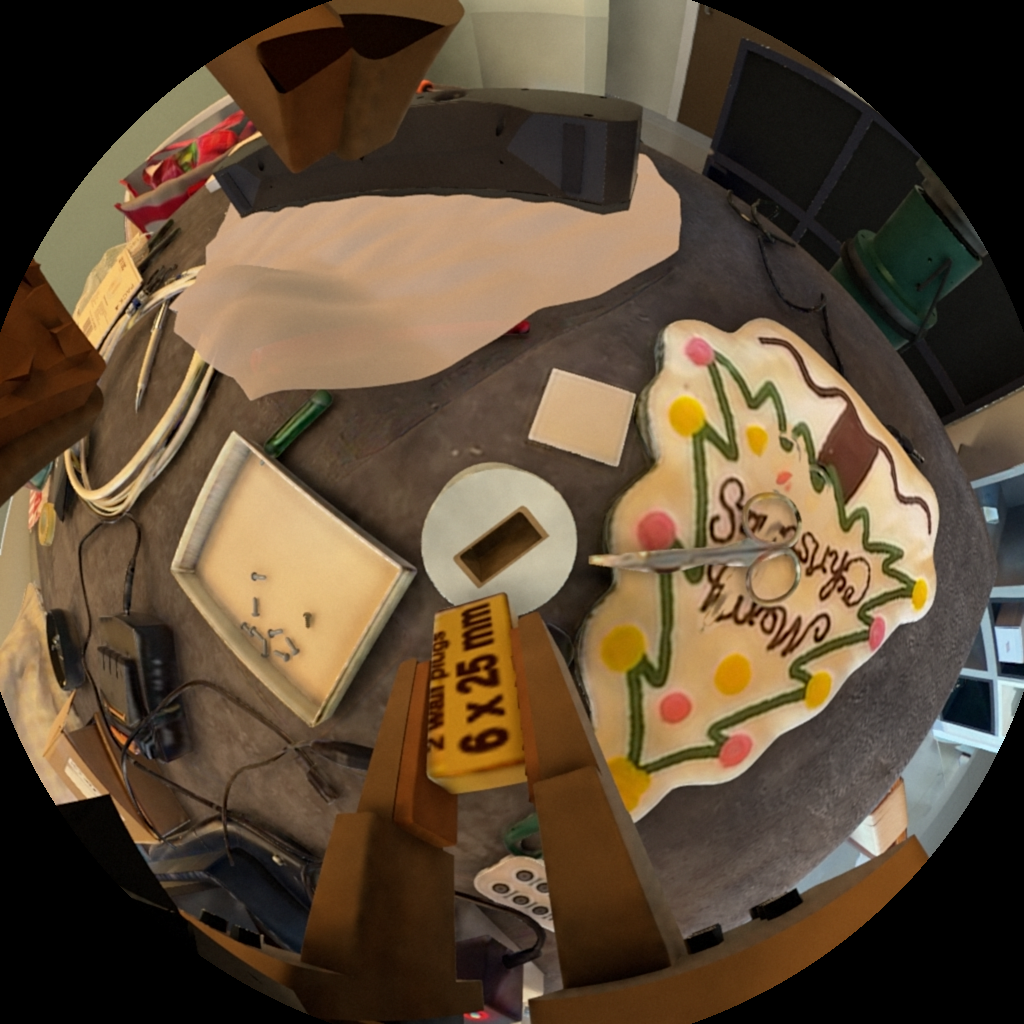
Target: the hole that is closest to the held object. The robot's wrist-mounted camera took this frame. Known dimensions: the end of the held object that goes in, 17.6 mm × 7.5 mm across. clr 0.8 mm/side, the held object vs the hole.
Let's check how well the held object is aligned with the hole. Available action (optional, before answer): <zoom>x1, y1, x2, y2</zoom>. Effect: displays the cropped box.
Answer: <zoom>300, 460, 710, 870</zoom>
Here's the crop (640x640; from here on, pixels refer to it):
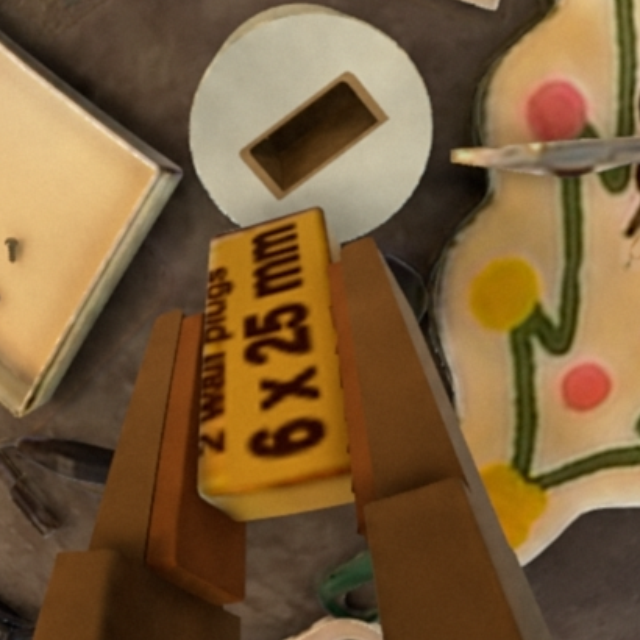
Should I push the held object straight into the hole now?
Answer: No. Tilt the held object's back end 2.4 deg right and 15.2 deg towards the camera, pivoting on its leading end. Turn it 17.6 deg counterclockwise, as seen from its back end. Shift the held object 8 mm right and 12 mm towards the camera. Then slide it straight in.
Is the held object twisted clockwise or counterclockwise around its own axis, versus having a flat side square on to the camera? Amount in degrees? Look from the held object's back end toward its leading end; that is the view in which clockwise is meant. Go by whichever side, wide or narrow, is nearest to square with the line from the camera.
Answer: 19.2 deg counterclockwise
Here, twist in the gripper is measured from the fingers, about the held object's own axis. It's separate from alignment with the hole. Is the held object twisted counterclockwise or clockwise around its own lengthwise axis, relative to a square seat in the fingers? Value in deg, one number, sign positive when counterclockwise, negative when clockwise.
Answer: -6.8
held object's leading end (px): (274, 235)
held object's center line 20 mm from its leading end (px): (278, 340)
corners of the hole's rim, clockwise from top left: (247, 150), (345, 76), (379, 121), (282, 193)
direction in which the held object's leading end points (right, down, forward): [-0.10, -0.42, 0.90]
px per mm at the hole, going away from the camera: 6.1
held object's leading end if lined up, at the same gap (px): (318, 153)
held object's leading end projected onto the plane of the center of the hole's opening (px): (273, 211)
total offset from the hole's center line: 14 mm
